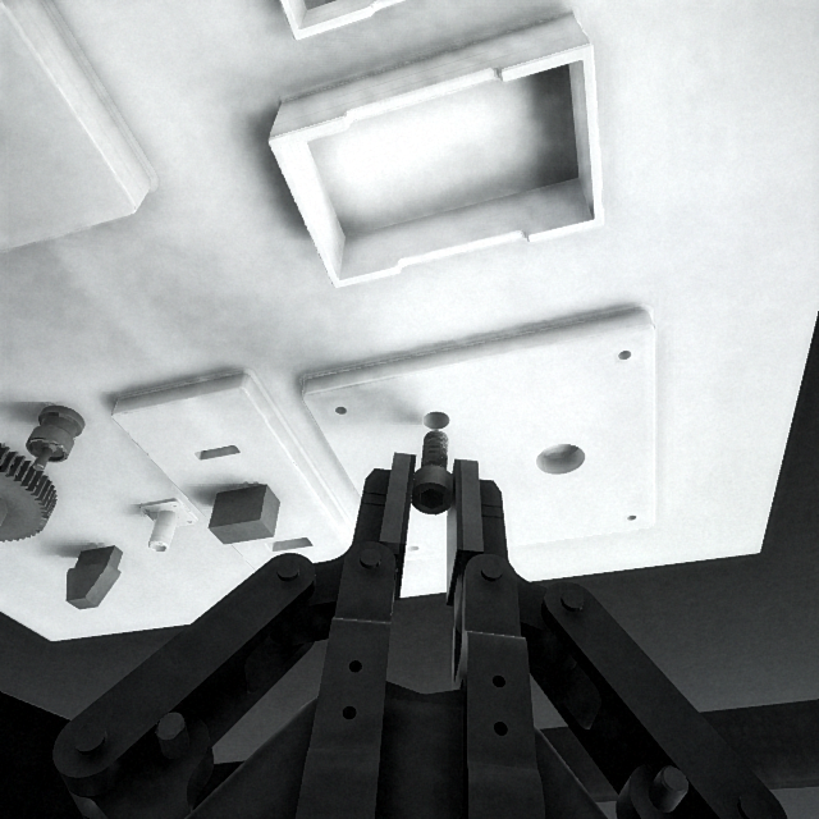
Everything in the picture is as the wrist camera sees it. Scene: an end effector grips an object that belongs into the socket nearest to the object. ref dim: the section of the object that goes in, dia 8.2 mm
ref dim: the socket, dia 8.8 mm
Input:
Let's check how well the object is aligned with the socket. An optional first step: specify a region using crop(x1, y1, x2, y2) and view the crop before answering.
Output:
crop(390, 370, 550, 530)
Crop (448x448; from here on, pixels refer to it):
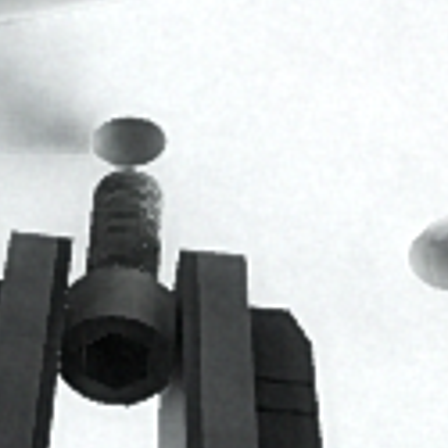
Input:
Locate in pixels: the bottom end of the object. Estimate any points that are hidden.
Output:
(128, 196)
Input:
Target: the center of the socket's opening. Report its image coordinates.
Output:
(128, 142)
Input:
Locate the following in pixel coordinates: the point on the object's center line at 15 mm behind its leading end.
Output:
(121, 279)
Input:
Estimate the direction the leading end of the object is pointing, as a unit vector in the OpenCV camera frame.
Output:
[0.08, -0.56, 0.82]
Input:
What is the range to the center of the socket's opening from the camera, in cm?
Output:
20.9 cm
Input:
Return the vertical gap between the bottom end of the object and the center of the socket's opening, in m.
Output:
0.0083
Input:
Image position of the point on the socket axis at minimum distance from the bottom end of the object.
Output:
(130, 195)
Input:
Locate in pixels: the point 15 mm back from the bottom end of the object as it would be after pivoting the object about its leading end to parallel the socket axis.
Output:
(131, 300)
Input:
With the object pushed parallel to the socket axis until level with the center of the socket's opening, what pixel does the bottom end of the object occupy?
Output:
(126, 143)
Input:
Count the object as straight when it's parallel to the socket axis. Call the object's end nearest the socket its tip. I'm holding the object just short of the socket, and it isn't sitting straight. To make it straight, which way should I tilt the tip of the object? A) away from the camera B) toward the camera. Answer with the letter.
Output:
B
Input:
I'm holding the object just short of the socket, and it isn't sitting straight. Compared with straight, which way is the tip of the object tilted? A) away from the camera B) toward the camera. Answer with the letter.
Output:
A
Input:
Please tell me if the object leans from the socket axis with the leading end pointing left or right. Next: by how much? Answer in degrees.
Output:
3.8° right
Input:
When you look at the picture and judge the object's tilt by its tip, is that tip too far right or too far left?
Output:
The tip is too far right.
